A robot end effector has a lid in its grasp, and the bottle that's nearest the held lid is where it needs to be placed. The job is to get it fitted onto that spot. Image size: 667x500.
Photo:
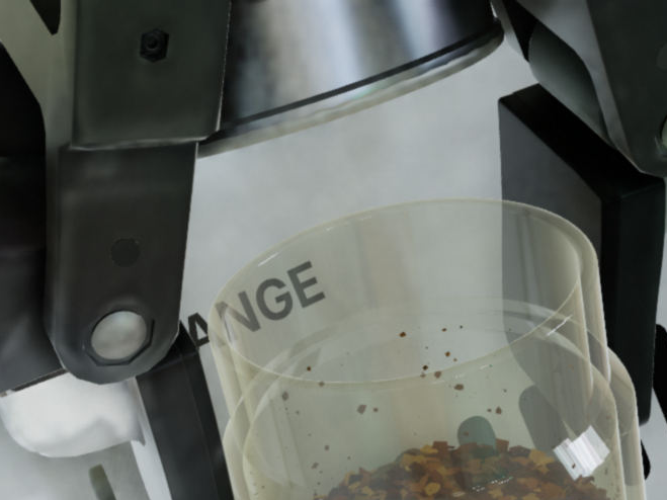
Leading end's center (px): [292, 103]
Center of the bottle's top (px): [396, 283]
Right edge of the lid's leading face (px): [504, 37]
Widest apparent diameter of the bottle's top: 392 px
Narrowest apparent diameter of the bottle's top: 179 px
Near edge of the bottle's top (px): [421, 383]
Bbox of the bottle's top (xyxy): [210, 195, 595, 390]
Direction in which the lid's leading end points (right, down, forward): [0.30, 0.91, 0.28]
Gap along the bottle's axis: 13.8 mm
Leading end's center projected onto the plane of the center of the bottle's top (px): [317, 219]
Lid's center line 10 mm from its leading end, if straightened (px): [273, 12]
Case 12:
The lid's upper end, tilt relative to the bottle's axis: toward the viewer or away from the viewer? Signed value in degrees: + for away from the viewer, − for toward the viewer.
13
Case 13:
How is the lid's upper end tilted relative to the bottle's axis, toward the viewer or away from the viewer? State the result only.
Away
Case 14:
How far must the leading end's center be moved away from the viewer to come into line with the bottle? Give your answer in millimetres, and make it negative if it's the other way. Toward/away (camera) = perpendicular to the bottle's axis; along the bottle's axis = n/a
-19.2
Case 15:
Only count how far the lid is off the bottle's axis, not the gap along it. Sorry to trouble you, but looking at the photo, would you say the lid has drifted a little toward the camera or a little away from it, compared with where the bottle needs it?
away
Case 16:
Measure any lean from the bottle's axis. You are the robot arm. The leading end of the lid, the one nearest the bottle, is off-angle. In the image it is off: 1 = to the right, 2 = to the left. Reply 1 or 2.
1
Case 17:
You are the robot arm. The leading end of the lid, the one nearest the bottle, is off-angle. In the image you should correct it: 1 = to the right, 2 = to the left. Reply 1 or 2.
2
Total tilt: 14°
